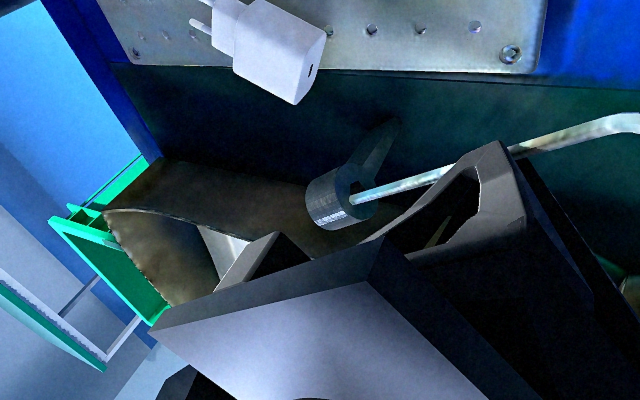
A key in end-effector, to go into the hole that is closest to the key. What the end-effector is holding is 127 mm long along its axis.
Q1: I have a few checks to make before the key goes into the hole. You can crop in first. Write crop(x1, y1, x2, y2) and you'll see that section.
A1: crop(310, 140, 410, 240)
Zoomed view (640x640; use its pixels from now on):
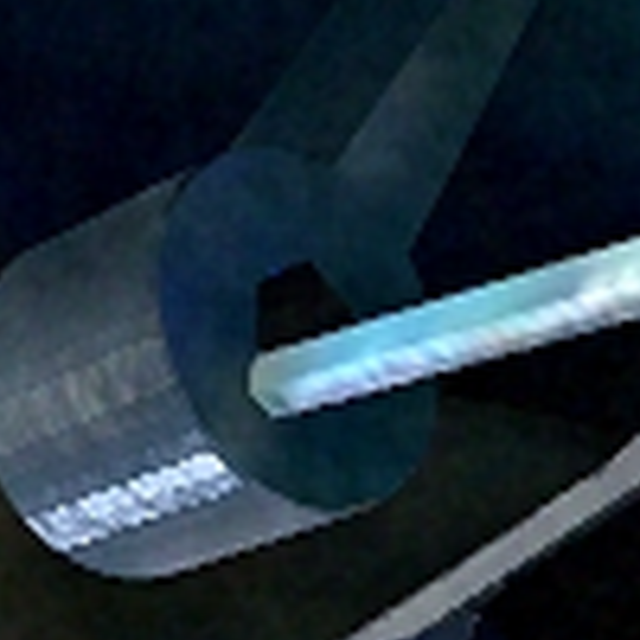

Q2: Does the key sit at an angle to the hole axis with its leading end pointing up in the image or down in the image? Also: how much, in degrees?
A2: 3 degrees up

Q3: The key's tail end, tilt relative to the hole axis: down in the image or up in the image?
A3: Down

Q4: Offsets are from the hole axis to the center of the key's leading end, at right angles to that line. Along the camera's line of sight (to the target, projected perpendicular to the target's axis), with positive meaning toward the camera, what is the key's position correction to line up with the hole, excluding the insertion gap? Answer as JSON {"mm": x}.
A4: {"mm": -6.6}

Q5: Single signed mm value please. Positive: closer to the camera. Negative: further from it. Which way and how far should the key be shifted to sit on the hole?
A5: -6.6

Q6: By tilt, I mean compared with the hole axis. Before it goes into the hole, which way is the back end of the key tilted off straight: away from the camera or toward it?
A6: The back end is tilted 7° toward the camera.

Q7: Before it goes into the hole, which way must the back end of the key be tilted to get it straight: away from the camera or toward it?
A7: The back end must be tilted 7° away from the camera.
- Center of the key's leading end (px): (276,383)
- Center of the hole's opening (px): (304,326)
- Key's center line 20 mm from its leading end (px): (443,334)
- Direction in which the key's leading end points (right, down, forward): [-0.53, 0.17, 0.83]
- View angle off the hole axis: 46 degrees
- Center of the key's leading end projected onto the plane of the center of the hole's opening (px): (266,387)
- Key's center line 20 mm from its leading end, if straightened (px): (460,311)
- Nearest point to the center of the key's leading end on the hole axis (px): (314,322)
